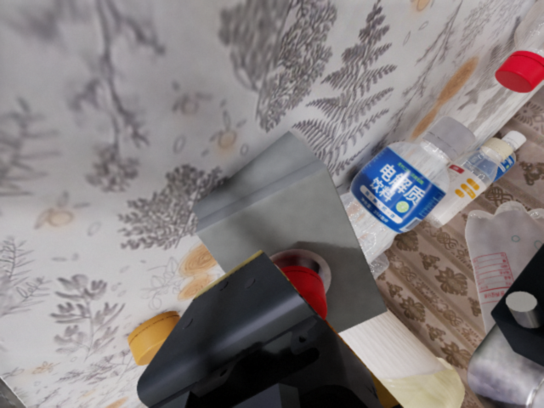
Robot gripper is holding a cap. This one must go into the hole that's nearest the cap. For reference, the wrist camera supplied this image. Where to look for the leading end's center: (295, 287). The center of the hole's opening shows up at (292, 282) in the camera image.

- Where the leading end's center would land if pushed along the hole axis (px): (294, 284)
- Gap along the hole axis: 2.8 mm
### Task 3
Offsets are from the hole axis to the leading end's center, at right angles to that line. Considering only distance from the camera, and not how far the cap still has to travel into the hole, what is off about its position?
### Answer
It is too far from the camera
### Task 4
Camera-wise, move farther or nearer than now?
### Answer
Nearer
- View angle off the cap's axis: 43°
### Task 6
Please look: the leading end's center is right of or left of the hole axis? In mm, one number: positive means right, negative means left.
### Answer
0.7
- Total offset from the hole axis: 1.6 mm
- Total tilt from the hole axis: 10°
